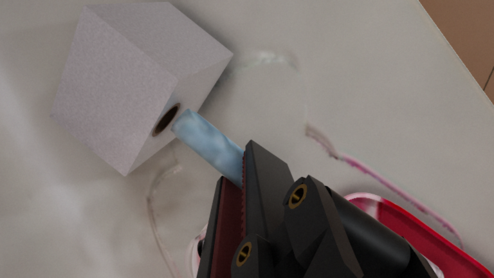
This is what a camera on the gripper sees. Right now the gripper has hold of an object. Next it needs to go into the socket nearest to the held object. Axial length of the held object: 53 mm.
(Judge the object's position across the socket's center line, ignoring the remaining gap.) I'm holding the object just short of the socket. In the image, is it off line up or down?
up
